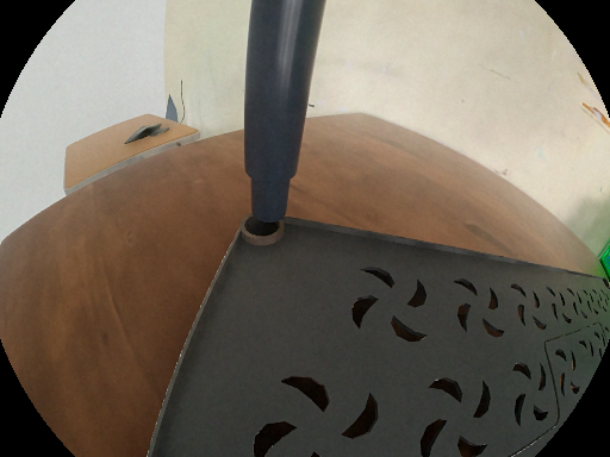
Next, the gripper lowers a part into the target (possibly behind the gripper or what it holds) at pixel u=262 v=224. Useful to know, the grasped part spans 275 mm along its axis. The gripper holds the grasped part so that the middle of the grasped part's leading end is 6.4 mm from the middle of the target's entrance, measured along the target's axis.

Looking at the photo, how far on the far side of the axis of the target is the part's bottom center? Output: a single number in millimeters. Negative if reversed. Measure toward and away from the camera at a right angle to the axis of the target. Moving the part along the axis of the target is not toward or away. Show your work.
Bottom at (269, 209), target at (262, 224)
Gap along the axis ≈ 6.4 mm
Pushed straight in, it lands at (268, 223)
Its miss has a component of 1.0 px further from the camera
Scale that way ≈ 1.73 px/mm
Offset = 1.0 / 1.73 = 0.6 mm
Answer: 0.6
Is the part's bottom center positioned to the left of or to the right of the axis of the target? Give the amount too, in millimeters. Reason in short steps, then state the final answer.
Bottom at (269, 209), target at (262, 224)
Gap along the axis ≈ 6.4 mm
Pushed straight in, it lands at (268, 223)
Its miss has a component of 6.7 px to the right
Scale that way ≈ 2.68 px/mm
Offset = 6.7 / 2.68 = 2.5 mm
Answer: right, 2.5 mm
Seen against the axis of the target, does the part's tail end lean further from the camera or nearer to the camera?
nearer
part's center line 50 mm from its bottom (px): (280, 58)
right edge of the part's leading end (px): (286, 209)
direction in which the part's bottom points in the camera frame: [-0.14, 0.65, 0.75]
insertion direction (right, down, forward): [-0.11, 0.75, 0.65]
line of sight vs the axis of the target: 50 degrees
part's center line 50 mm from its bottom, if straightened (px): (277, 57)
